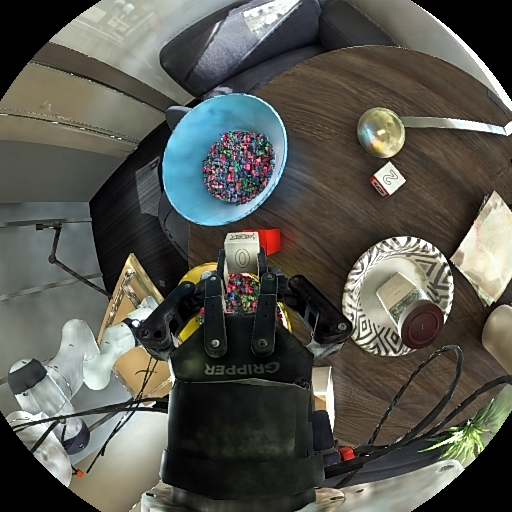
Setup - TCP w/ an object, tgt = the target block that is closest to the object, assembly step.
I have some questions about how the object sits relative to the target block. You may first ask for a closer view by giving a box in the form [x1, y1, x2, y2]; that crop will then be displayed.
[190, 190, 290, 290]
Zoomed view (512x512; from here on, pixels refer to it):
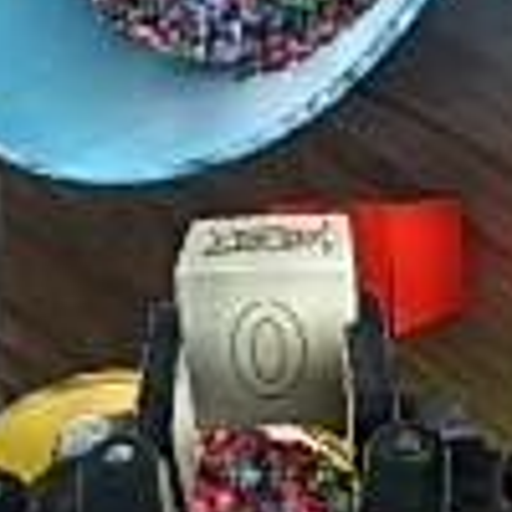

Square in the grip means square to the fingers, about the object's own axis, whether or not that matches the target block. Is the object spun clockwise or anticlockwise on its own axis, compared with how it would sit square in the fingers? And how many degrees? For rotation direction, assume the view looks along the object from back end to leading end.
clockwise, 1°

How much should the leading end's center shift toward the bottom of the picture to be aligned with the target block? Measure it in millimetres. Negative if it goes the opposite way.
-1.5

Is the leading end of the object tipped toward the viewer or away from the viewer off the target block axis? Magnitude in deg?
away, 19°

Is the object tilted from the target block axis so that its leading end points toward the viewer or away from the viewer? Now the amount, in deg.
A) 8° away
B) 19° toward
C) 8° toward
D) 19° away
D

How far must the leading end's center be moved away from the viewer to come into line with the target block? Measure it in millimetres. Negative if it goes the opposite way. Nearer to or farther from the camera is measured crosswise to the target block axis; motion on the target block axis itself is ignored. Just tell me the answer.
-1.8

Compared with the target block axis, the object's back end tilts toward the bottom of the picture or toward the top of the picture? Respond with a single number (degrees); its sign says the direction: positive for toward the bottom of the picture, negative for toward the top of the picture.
+20

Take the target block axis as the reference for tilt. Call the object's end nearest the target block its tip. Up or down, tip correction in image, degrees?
Down 20°

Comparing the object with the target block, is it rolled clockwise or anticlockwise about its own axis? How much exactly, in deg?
clockwise, 3°
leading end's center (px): (273, 289)
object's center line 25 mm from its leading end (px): (269, 339)
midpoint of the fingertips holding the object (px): (273, 339)
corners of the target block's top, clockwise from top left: (265, 205), (389, 201), (393, 337), (270, 335)
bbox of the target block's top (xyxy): [265, 201, 393, 337]
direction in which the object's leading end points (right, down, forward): [-0.03, -0.39, 0.92]

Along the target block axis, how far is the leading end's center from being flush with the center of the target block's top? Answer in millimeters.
Unclear from this far: roughly 9 to 32 mm. A closer look would settle it.
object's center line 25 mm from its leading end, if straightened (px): (212, 302)
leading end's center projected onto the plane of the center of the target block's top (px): (321, 278)
